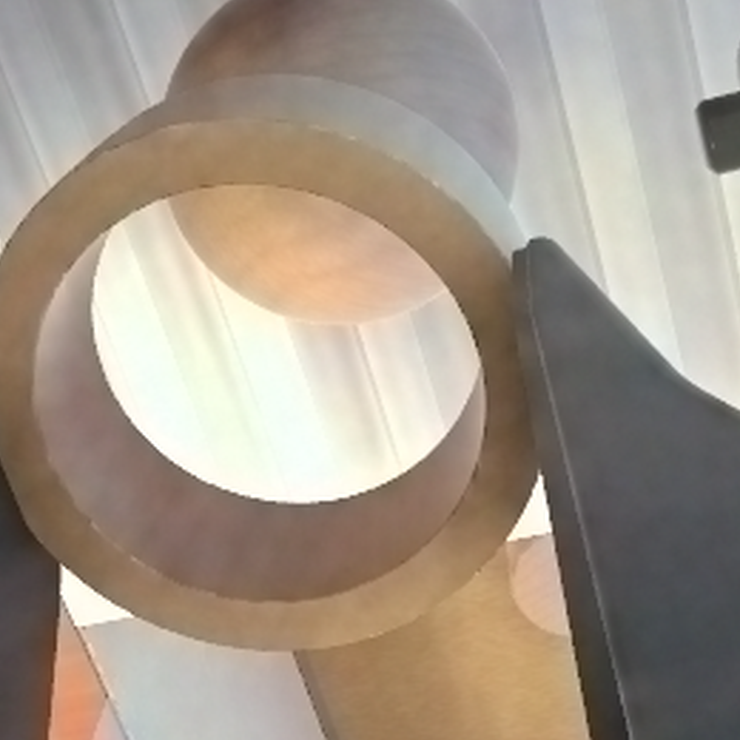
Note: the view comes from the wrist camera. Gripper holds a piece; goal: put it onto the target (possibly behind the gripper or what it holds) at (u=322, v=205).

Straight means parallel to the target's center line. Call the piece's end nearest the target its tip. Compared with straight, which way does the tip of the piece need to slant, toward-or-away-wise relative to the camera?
Toward the camera
